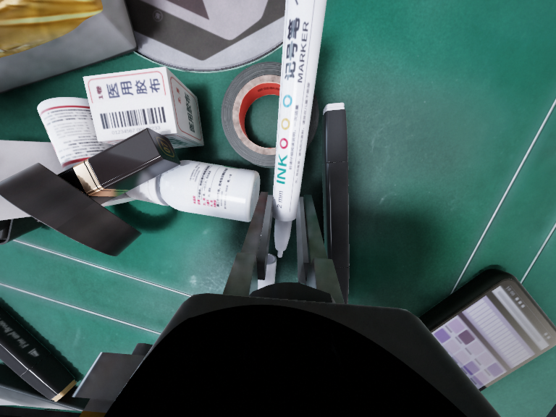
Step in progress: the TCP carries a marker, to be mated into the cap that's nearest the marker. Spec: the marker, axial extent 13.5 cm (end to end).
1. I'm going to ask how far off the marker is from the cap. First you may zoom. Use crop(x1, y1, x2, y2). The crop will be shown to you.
crop(210, 190, 320, 300)
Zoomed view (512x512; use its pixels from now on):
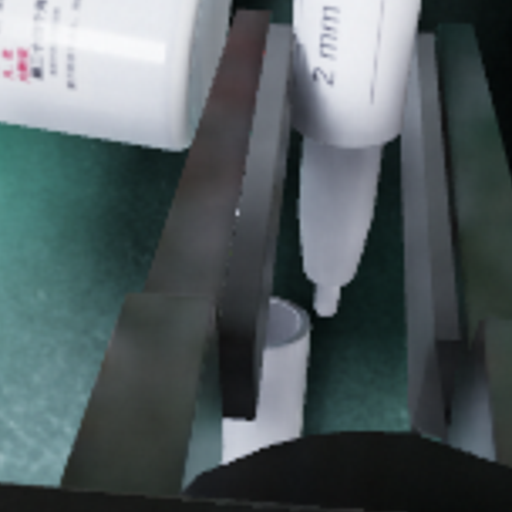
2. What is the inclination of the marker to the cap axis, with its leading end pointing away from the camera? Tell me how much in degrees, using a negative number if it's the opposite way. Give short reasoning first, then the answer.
If it were straight, the marker would be seen about 57° from end-on
It's seen about 48° from end-on
Its back end leans 57 - 48 = 9° nearer to the camera, so its leading end points further from the camera
Answer: 9
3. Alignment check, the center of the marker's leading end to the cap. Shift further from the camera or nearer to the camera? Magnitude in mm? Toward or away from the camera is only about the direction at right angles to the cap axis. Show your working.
Leading end at (325, 314), cap at (264, 320)
Gap along the axis ≈ 8.4 mm
Pushed straight in, it lands at (321, 363)
Its miss has a component of 38.8 px nearer to the camera
Scale that way ≈ 3.91 px/mm
Offset = 38.8 / 3.91 = 9.9 mm
Answer: 9.9 mm further
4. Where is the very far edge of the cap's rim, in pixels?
(267, 301)
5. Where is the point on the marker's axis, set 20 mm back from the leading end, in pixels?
(336, 199)
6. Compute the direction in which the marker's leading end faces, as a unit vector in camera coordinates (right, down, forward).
[-0.07, 0.89, 0.45]
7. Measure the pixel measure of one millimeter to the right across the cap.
6.3
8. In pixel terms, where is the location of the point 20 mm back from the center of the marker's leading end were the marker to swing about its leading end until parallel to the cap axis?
(335, 188)
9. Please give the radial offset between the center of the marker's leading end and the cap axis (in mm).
13.4
